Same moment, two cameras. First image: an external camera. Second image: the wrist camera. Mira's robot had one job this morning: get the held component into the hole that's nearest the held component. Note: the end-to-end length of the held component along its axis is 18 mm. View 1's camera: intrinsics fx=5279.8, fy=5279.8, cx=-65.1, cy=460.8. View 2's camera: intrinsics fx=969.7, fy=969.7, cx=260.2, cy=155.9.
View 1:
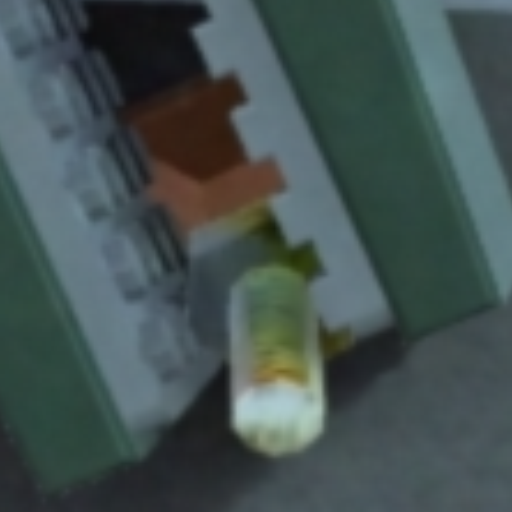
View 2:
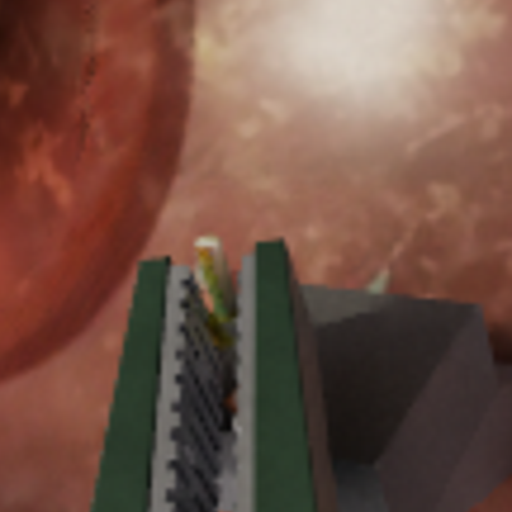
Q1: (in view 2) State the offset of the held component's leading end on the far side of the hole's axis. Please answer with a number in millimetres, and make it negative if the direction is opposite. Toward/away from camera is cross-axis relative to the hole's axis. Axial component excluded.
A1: 2
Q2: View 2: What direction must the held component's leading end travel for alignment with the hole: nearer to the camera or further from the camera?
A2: nearer
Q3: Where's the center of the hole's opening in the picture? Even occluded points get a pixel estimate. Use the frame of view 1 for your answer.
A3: (221, 169)
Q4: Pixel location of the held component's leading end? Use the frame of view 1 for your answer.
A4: (269, 274)
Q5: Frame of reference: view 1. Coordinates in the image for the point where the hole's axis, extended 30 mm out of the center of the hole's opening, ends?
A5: (271, 412)
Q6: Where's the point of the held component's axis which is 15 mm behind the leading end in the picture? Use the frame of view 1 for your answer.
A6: (291, 393)
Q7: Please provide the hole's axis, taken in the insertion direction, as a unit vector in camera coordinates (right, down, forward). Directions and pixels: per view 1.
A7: [-0.02, -0.41, 0.91]
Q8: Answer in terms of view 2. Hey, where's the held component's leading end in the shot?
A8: (234, 334)
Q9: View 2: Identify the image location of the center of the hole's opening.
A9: (259, 396)
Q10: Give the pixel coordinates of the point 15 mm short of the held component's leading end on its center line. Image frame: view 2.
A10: (208, 255)
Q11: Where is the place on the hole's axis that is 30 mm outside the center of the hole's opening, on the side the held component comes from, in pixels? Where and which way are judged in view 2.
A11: (206, 239)
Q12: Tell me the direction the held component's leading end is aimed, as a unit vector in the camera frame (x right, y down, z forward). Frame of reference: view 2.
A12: [0.26, 0.87, 0.42]
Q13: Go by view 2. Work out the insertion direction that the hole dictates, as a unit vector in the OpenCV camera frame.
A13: [0.26, 0.88, 0.39]
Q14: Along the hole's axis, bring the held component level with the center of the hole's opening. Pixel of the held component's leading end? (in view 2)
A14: (254, 392)
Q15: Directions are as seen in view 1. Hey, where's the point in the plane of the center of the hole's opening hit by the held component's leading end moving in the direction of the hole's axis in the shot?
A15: (250, 184)
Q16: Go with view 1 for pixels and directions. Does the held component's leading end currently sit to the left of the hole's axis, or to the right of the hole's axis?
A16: right
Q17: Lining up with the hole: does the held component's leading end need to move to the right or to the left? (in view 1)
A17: left
